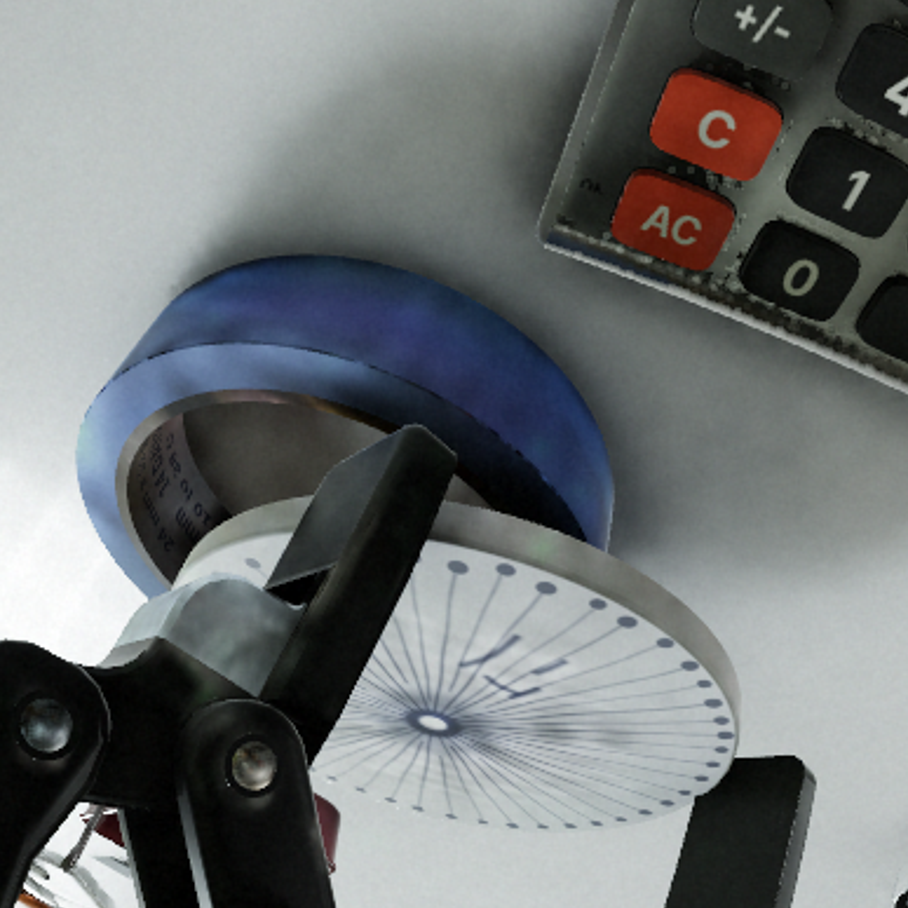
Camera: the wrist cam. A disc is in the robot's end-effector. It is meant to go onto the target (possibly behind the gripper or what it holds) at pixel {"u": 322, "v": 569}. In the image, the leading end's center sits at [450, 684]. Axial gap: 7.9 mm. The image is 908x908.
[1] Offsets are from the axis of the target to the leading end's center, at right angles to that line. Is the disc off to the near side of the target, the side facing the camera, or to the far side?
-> far

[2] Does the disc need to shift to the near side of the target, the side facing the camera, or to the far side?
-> near

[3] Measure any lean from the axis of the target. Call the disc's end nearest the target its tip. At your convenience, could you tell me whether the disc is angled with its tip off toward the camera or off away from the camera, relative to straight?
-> Toward

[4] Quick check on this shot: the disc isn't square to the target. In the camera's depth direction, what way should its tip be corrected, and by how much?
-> Away from the camera, 2.1°
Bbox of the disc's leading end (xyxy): [183, 487, 740, 801]
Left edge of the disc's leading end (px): [182, 591]
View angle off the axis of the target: 55.2 deg
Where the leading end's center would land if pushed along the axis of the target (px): [459, 648]
